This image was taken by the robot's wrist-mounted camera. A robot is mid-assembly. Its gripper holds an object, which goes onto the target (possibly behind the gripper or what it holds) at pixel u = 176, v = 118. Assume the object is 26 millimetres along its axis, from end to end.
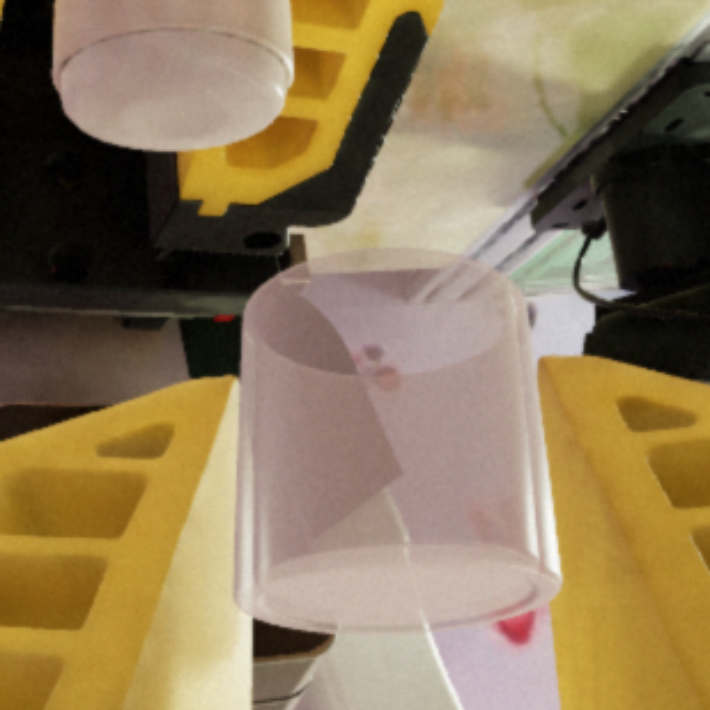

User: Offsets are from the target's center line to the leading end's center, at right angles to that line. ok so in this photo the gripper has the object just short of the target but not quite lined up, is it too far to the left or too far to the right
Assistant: too far to the right
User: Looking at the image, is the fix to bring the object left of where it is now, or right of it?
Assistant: The fix is to bring it left.
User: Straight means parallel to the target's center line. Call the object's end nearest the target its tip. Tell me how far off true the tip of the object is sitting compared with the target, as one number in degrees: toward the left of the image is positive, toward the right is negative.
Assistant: -5°
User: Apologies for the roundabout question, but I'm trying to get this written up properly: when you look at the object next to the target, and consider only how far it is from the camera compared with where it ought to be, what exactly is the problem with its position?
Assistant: It's too far from the camera
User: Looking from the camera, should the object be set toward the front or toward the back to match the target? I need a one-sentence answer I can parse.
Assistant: It should be set toward the front.
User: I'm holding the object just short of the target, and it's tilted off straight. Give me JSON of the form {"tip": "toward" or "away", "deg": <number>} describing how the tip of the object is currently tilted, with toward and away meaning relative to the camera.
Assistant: {"tip": "away", "deg": 16}
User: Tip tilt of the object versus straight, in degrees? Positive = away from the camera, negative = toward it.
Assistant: +16°
